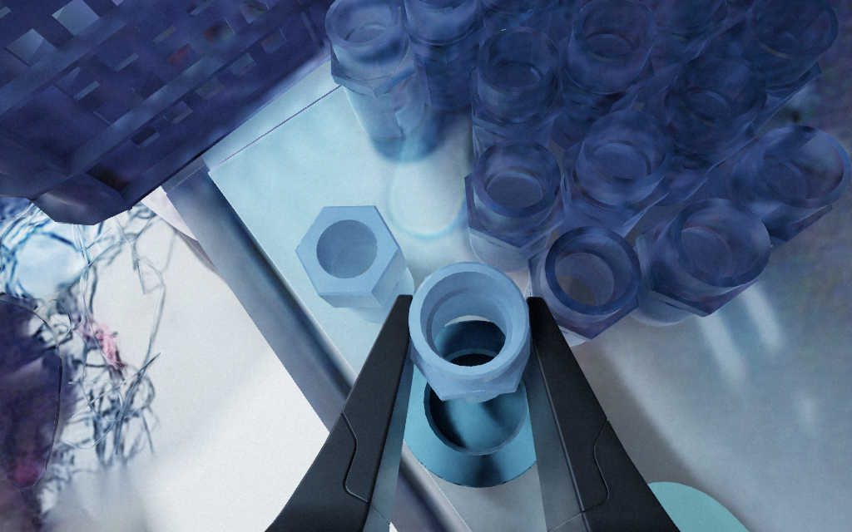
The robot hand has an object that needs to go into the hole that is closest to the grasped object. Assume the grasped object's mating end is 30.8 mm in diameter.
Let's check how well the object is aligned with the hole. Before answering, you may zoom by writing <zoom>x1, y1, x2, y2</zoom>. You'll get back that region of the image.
<zoom>320, 220, 610, 510</zoom>
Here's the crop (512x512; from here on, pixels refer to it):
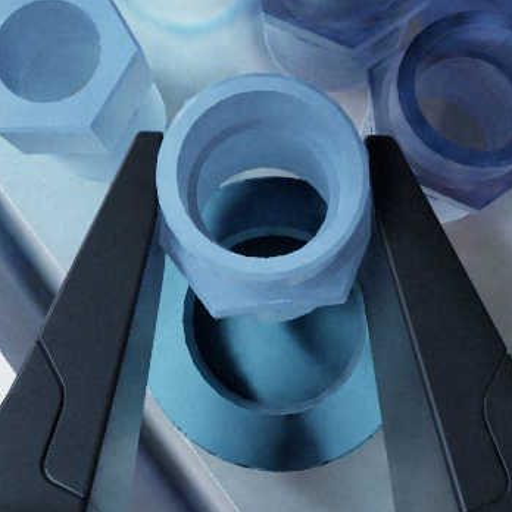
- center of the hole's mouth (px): (273, 317)
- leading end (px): (266, 234)
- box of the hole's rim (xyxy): [183, 226, 366, 414]
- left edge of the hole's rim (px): (182, 317)
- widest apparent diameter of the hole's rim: 189 px
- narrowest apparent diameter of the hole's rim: 182 px
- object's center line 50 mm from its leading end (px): (261, 180)
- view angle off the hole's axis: 1.1°
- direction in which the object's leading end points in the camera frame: [0.10, 0.30, 0.95]
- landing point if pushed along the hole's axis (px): (267, 238)
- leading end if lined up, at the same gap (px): (272, 317)
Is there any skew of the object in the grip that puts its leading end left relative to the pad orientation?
no
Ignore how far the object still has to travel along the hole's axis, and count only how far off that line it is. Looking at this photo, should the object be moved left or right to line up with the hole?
It should be moved right.
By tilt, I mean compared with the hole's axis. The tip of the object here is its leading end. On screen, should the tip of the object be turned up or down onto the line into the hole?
up
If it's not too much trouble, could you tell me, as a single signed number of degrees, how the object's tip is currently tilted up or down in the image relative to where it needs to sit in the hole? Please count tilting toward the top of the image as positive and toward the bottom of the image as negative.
-2.3°
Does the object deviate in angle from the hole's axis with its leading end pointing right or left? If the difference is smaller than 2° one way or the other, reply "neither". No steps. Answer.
neither
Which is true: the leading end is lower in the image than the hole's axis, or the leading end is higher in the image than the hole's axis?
higher
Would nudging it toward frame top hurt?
Yes
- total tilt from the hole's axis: 2.4°
